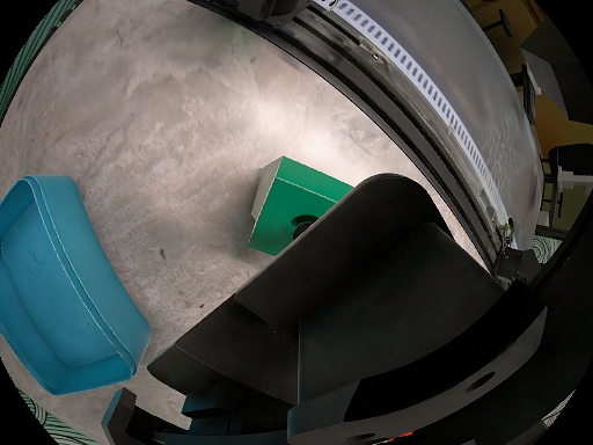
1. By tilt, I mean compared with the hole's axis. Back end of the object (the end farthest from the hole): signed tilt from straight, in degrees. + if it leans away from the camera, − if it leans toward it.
-15.2°

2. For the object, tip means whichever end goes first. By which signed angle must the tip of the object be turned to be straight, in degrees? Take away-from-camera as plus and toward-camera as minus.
-15.2°
